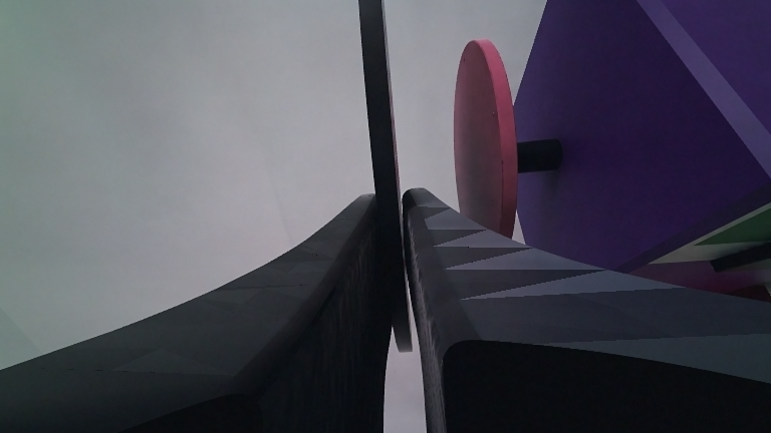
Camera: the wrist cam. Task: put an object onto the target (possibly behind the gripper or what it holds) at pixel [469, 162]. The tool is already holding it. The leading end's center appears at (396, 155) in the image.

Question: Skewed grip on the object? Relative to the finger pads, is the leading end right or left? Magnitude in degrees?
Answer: Right, 89.9 degrees

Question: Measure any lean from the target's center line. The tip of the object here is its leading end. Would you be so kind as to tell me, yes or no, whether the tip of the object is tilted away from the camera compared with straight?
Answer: Yes

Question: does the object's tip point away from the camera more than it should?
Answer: yes

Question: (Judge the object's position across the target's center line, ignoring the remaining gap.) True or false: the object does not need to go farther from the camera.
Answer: True

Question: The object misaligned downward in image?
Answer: No

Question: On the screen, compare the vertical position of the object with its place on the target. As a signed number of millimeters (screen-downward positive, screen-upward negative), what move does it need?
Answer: +5.7 mm
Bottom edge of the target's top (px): (475, 265)
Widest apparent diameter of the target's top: 232 px
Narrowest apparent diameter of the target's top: 47 px
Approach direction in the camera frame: [0.99, -0.08, -0.09]
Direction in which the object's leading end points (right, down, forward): [0.99, -0.08, -0.06]
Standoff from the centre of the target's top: 28.6 mm
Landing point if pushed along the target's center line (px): (466, 148)
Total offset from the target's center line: 8.2 mm
